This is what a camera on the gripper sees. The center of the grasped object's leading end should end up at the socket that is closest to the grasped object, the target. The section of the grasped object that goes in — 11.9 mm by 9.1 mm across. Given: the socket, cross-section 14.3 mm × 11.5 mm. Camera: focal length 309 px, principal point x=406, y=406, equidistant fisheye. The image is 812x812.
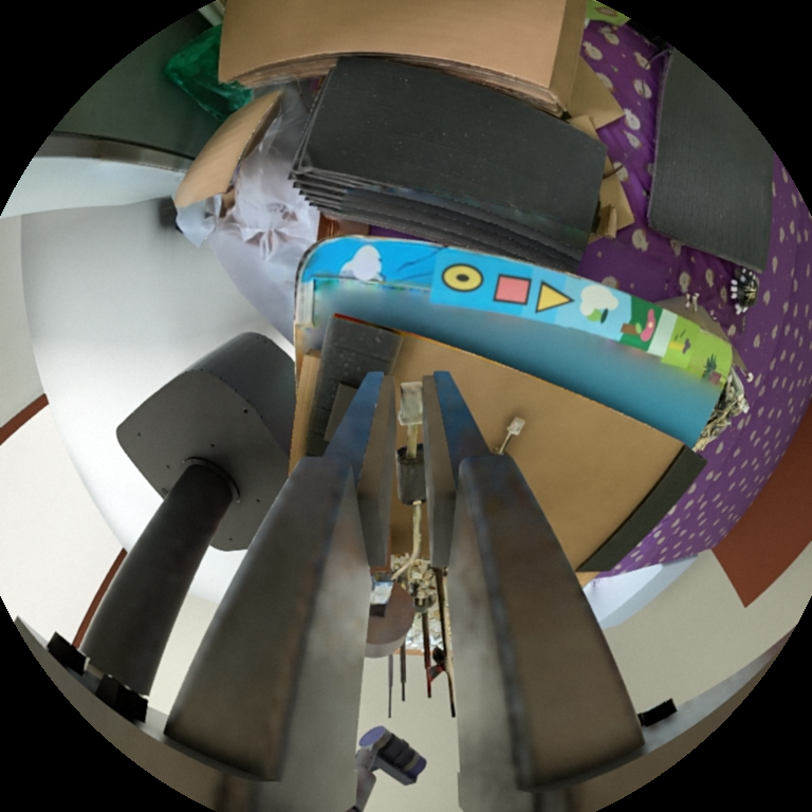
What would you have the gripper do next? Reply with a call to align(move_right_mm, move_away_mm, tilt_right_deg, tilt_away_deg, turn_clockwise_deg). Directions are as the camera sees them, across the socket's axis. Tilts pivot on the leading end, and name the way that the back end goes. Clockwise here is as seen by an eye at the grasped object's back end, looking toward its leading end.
align(0.5, 3.4, -1, 0, 16)

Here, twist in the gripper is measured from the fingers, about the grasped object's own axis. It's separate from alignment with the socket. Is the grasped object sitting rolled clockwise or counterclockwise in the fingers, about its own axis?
Counterclockwise
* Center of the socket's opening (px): x=375, y=609
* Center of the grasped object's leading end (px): x=377, y=597
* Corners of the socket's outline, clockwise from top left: x=366, y=600, x=386, y=603, x=385, y=617, x=364, y=615
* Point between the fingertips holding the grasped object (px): x=408, y=403
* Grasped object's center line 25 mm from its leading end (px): x=381, y=579
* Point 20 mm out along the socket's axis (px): x=378, y=597
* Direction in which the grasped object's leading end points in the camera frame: [-0.16, 0.86, 0.49]
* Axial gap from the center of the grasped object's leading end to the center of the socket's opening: 27 mm
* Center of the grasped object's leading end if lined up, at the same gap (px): x=378, y=593
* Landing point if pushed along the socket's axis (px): x=374, y=613
